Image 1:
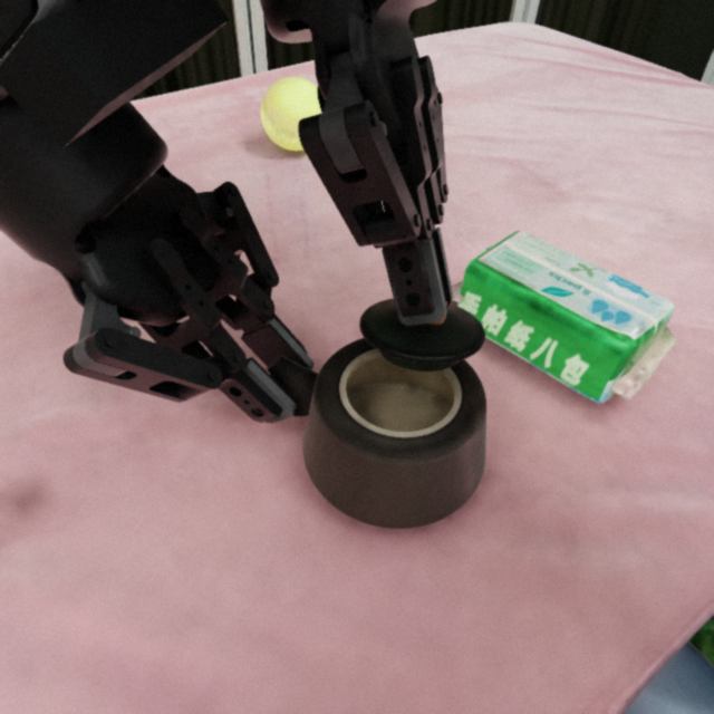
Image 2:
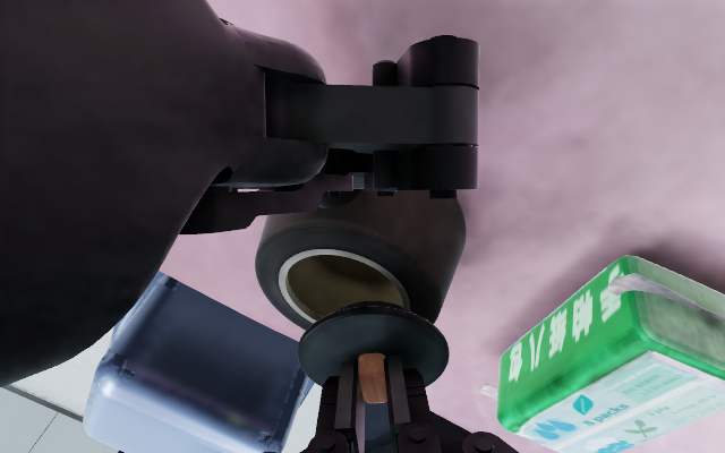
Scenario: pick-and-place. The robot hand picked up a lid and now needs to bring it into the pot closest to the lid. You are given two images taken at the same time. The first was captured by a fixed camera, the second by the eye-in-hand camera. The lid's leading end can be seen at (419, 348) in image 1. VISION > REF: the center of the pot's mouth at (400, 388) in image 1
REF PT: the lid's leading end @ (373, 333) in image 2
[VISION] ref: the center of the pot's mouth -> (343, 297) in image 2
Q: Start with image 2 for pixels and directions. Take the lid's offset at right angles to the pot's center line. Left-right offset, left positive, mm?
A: -16.9 mm

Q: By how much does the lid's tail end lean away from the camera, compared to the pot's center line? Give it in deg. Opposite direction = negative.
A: -5.4

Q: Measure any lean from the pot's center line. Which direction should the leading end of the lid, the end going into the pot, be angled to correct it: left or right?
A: right
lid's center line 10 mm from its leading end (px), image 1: (421, 330)
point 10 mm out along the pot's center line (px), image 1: (401, 374)
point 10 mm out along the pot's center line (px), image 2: (337, 315)
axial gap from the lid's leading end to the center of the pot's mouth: 13.8 mm
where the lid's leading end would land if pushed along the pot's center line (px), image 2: (379, 307)
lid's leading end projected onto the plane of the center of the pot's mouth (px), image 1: (416, 367)

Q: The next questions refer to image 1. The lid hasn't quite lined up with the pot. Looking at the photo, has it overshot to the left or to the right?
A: It has overshot to the right.

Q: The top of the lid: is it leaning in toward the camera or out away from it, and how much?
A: Out away from the camera, 12.8 degrees

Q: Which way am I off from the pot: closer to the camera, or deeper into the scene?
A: Deeper into the scene.

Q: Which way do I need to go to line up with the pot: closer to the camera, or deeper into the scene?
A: Closer to the camera.
